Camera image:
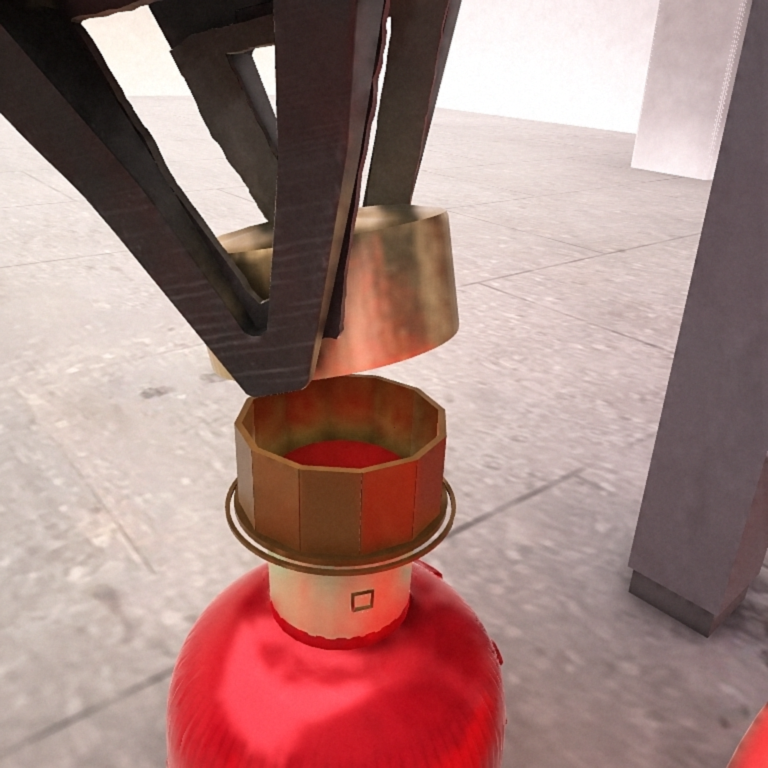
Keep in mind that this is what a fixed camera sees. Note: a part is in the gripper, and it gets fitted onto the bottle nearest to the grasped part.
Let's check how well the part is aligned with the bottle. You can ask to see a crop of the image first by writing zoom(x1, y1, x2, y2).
zoom(80, 120, 530, 570)
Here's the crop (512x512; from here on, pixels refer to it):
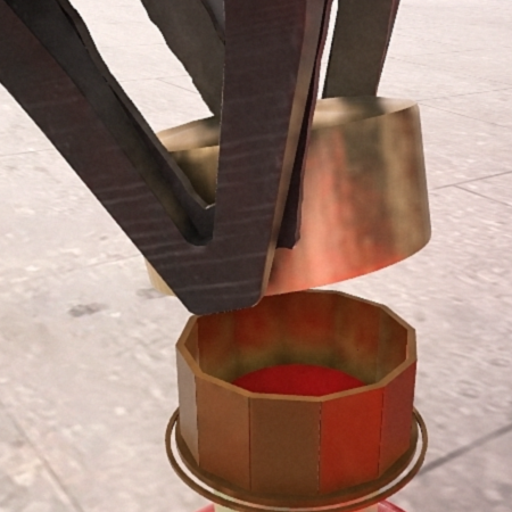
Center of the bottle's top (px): (299, 336)
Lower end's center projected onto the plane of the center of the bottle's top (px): (291, 330)
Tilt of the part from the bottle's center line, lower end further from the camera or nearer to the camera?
Nearer
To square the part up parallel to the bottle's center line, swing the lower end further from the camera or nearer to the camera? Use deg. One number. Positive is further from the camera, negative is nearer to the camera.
+9
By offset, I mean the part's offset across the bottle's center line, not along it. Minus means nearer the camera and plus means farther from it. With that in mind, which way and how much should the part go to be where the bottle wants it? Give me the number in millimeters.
-2.1 mm
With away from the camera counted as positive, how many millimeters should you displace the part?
-2.1 mm
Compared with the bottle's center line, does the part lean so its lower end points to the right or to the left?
Right
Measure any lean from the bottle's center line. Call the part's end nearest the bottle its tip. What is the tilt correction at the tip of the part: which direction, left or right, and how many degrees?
Left, 10°
